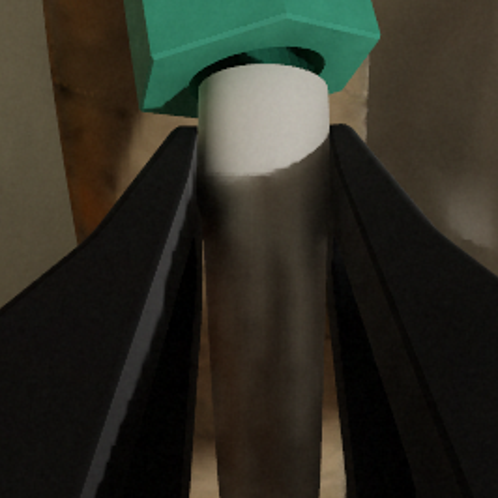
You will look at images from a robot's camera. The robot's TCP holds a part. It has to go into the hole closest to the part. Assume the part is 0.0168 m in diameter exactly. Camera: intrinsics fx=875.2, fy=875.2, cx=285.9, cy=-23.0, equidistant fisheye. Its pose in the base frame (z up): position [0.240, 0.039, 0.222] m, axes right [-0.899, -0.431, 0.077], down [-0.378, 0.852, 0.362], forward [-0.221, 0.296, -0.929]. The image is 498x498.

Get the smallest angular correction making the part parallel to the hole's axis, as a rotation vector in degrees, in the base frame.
[1, -9, 7]

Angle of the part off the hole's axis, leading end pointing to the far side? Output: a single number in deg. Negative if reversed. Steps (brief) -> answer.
If it were straight, the part would be seen about 70° from end-on
It's seen about 66° from end-on
Its tail end leans 70 - 66 = 4° to the near side, so its leading end points to the far side
Answer: 4

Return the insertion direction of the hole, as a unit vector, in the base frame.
[0.41, -0.51, -0.76]

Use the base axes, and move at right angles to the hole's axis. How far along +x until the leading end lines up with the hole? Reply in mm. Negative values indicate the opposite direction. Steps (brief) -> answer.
Move right ≈ -0.4 mm, along [-0.81, -0.58, -0.05]
Move to the far side ≈ 2.2 mm, along [-0.41, 0.64, -0.65]
x: -0.4 × -0.81 + 2.2 × -0.41 = -0.6 mm
Answer: -0.6

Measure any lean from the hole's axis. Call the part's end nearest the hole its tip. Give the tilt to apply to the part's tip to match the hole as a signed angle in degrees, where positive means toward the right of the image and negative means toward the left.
-10°

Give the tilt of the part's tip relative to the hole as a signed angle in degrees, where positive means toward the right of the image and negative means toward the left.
+10°
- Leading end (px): (263, 92)
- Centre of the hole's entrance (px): (257, 77)
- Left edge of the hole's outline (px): (188, 91)
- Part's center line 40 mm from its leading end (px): (267, 404)
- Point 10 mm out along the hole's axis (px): (271, 147)
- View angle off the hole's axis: 68 degrees
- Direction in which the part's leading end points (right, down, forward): [-0.02, -0.85, 0.53]
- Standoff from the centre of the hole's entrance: 3.1 mm
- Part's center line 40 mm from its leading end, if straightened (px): (330, 398)
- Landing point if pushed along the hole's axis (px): (258, 70)
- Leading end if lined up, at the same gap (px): (261, 98)
